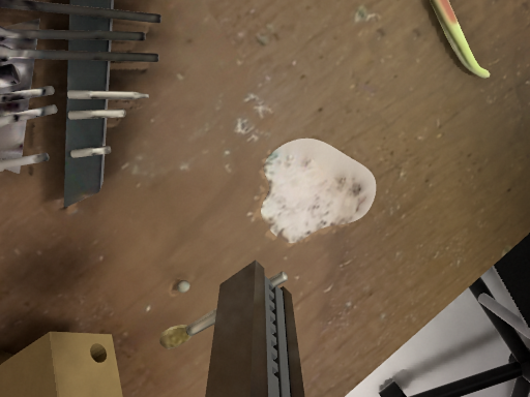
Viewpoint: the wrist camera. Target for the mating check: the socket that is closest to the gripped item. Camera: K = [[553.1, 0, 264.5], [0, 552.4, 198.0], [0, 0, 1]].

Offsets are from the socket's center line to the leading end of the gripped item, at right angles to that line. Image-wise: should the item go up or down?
Up
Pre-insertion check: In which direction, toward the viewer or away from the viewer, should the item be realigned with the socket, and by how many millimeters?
Away from the viewer, 8.9 mm
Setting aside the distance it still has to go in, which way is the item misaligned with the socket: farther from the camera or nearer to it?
Nearer
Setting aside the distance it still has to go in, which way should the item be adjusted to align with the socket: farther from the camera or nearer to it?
Farther
